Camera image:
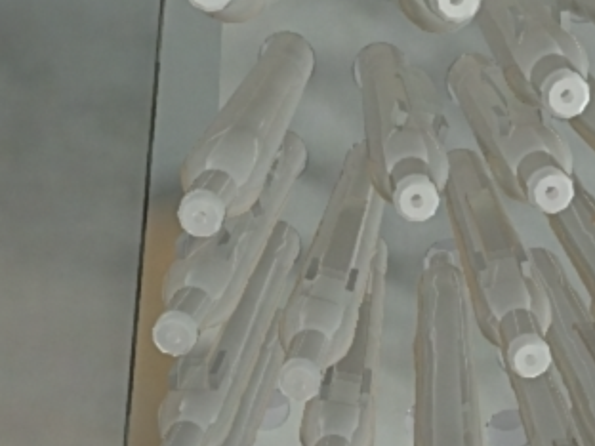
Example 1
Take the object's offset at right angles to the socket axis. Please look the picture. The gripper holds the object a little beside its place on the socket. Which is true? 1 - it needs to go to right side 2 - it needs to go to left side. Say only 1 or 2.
1
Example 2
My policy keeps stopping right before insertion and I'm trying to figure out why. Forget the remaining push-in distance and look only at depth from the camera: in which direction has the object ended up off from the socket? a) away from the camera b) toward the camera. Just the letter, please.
b
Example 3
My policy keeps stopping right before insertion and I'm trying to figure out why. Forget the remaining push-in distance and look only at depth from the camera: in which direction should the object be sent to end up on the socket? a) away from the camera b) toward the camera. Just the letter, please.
a
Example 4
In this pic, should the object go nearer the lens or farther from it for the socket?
Farther
